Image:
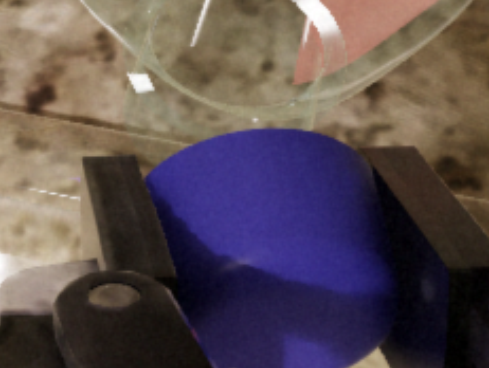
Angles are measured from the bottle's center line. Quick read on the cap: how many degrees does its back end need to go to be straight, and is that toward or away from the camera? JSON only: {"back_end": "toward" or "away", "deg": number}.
{"back_end": "toward", "deg": 8}
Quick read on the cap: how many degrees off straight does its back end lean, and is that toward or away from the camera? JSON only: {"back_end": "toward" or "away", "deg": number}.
{"back_end": "away", "deg": 8}
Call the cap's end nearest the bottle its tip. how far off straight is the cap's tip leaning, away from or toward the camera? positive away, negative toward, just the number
-8°
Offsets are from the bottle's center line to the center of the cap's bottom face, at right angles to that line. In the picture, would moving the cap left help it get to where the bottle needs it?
Yes
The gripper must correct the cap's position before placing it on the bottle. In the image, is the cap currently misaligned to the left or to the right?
To the right
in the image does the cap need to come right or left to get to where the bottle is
left
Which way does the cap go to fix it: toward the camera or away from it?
Toward the camera, 2 mm.
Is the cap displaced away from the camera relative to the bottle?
Yes
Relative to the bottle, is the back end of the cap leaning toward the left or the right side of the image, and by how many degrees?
Toward the right side, 19 degrees
